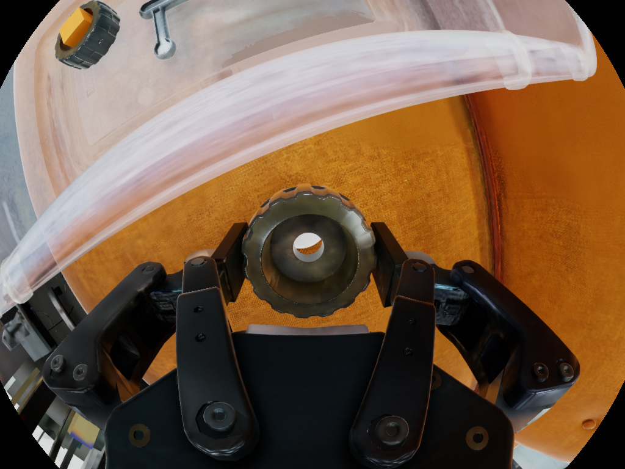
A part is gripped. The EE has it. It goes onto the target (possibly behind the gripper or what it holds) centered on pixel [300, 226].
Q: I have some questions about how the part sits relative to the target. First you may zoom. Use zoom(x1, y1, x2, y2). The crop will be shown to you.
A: zoom(210, 150, 400, 340)
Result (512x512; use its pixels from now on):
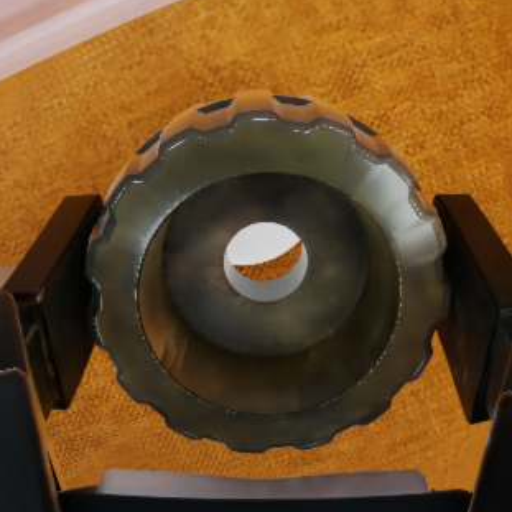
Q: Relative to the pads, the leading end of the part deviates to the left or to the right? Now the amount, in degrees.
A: 2.6° left
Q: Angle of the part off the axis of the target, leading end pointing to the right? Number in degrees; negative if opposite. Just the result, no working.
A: 1.4
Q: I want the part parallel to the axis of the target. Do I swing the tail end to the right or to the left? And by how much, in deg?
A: 1.4° right
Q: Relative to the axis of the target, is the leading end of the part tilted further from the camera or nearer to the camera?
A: Further
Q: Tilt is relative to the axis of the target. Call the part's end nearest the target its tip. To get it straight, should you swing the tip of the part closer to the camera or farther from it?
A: closer
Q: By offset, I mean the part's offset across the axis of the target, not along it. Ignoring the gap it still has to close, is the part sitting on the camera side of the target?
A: No
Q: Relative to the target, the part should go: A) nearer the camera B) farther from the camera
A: A
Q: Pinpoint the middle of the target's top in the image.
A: (244, 206)
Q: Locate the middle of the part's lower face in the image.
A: (263, 244)
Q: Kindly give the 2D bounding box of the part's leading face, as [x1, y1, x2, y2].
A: [113, 89, 414, 378]
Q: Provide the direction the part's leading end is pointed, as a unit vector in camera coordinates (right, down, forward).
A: [-0.05, -0.26, 0.96]
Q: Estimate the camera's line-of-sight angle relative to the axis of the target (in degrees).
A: 16.5
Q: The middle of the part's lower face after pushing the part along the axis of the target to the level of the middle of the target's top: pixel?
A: (263, 239)
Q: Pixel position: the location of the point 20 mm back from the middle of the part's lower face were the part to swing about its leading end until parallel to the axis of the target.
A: (271, 283)
